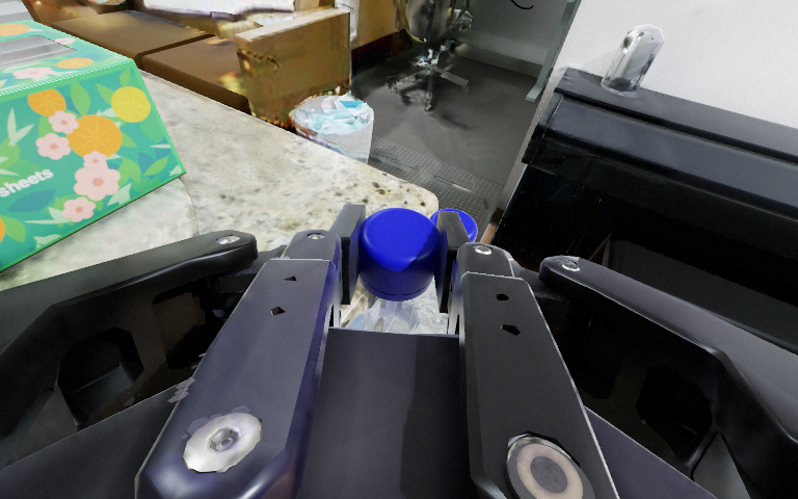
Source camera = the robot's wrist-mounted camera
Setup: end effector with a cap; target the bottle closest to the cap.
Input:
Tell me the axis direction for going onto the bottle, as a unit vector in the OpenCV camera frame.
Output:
[-0.09, 0.66, 0.74]
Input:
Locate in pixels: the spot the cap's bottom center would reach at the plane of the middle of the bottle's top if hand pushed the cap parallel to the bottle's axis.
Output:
(389, 311)
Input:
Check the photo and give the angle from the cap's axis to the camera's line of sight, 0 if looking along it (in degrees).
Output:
39
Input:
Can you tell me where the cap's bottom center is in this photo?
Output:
(395, 269)
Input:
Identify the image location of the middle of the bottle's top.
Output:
(393, 317)
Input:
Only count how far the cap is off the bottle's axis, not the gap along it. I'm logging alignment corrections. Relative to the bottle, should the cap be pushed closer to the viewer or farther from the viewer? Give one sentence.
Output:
It should be pushed closer to the viewer.
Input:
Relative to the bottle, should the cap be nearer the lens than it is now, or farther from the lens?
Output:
Nearer
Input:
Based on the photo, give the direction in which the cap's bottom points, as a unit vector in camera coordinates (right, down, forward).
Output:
[-0.10, 0.66, 0.74]
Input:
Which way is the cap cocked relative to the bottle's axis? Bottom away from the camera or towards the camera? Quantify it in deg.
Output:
0°
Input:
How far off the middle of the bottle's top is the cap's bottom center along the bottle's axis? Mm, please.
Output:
30.8 mm
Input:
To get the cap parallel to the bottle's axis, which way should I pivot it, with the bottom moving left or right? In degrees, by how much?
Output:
0°
